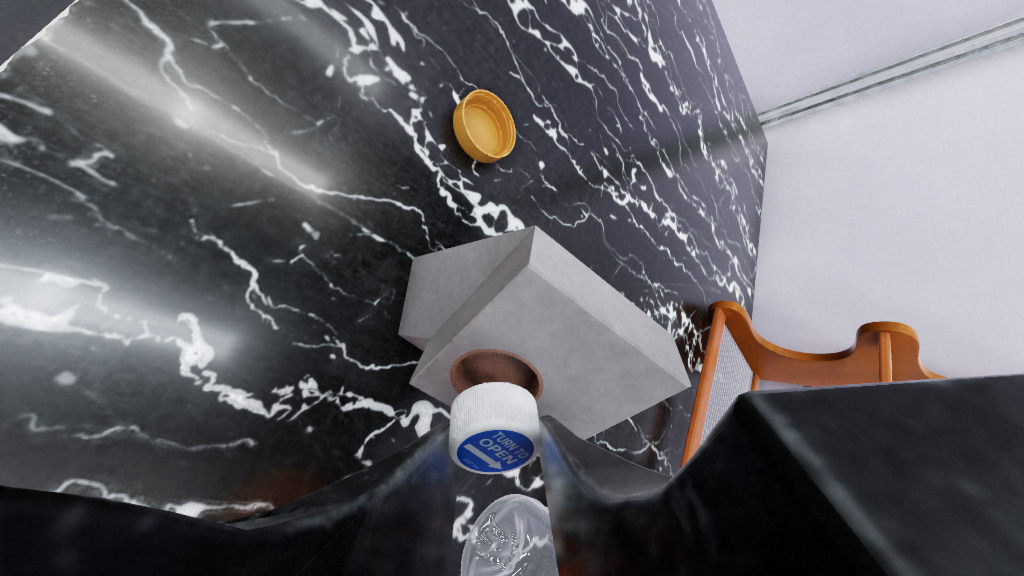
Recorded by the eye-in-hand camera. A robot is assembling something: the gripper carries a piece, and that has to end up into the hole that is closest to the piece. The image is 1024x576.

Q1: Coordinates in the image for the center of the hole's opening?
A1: (496,382)
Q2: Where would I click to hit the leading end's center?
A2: (494,409)
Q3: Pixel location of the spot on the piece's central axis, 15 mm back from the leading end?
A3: (495,450)
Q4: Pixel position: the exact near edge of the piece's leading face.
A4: (499,381)
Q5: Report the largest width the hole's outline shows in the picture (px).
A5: 86 px
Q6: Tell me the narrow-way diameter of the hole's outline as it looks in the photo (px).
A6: 56 px
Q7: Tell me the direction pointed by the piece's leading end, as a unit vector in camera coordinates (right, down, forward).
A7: [-0.08, -0.57, 0.82]
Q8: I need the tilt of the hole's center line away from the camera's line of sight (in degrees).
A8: 52°
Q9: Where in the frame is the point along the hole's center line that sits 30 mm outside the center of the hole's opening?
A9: (478,465)
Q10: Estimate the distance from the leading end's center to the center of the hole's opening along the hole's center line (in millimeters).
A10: 7 mm
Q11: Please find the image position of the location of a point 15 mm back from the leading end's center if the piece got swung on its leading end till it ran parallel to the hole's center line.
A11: (486,450)
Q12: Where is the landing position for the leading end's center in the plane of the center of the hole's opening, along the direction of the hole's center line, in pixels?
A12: (497,393)
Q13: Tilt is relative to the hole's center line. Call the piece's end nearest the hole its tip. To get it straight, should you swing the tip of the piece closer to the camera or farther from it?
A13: closer
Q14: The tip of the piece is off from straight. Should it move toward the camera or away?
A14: toward
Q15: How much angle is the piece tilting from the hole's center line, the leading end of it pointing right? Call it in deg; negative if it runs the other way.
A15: -12
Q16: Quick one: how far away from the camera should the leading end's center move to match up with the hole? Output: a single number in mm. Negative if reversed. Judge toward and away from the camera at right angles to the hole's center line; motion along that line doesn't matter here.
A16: -6
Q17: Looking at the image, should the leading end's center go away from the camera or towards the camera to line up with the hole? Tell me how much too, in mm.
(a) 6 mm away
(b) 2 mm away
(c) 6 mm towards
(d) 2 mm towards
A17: c
